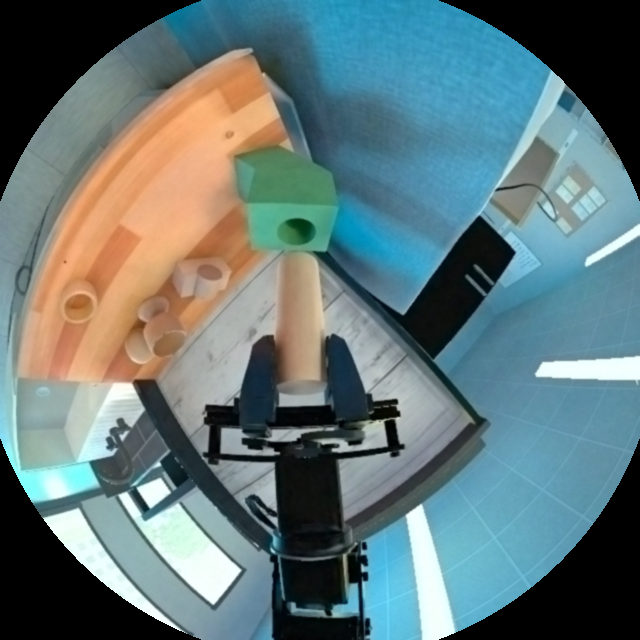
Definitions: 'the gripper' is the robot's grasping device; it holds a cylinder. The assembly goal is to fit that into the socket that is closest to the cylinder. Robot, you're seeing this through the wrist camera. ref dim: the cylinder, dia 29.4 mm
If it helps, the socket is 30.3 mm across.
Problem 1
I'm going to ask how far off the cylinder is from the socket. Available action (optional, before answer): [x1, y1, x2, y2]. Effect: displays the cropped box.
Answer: [170, 180, 410, 420]
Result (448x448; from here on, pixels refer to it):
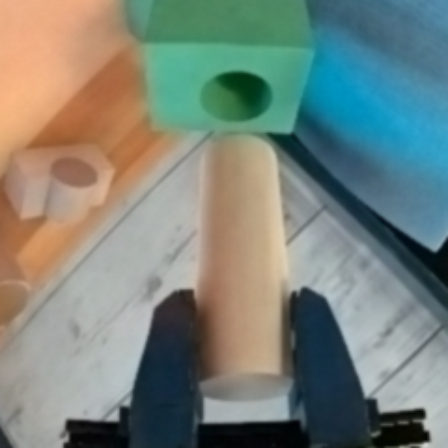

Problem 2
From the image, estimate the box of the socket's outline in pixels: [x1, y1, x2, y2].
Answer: [199, 71, 272, 121]

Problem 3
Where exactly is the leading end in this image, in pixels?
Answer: (238,162)

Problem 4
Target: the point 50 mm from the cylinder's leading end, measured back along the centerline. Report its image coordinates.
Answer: (242,271)

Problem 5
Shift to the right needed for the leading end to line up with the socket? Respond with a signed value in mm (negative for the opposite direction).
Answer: -1

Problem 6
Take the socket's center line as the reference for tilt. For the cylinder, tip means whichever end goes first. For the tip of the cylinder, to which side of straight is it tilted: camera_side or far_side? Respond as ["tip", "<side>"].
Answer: ["tip", "far_side"]

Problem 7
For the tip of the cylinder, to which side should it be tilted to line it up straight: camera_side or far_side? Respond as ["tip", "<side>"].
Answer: ["tip", "camera_side"]

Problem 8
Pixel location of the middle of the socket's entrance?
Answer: (236,98)

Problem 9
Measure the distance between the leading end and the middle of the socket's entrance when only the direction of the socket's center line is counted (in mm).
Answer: 27 mm

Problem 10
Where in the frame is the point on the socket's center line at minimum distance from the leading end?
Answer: (237,149)

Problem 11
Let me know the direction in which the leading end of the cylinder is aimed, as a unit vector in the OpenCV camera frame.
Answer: [-0.08, -0.84, 0.54]

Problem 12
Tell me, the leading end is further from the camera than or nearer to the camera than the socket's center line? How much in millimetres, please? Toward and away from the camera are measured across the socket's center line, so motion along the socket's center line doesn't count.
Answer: Further, 8 mm

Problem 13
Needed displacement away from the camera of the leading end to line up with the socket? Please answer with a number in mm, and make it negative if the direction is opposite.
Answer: -8

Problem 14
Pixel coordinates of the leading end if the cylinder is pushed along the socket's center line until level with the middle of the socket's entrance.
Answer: (237,111)

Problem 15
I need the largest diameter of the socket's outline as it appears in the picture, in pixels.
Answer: 73 px

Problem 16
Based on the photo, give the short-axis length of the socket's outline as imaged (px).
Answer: 50 px
